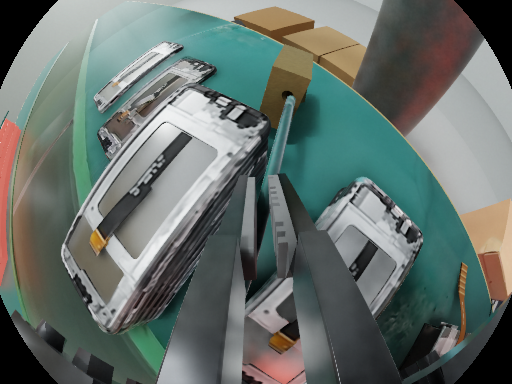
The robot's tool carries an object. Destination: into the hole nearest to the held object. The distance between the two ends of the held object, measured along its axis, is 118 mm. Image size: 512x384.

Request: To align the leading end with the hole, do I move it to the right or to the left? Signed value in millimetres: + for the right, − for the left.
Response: -3
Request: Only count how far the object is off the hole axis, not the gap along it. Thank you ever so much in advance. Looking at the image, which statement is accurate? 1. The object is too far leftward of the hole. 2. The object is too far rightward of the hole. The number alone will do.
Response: 2
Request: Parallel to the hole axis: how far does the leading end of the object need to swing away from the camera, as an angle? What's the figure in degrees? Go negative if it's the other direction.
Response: 6.3
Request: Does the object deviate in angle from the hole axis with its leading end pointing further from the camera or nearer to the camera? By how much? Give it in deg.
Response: nearer, 6.3°
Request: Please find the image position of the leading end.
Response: (291, 98)
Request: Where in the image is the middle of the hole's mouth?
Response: (287, 96)
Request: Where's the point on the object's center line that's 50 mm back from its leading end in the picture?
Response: (275, 165)
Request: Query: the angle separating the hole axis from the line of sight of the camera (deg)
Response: 31.5°
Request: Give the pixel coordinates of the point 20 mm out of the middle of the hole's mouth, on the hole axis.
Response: (282, 114)
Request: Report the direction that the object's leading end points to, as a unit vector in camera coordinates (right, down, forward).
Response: [0.26, -0.89, 0.37]
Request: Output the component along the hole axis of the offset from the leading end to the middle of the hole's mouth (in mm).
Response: 4 mm
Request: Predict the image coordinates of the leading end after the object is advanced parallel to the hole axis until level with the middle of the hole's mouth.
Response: (292, 95)
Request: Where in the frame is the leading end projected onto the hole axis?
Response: (286, 99)
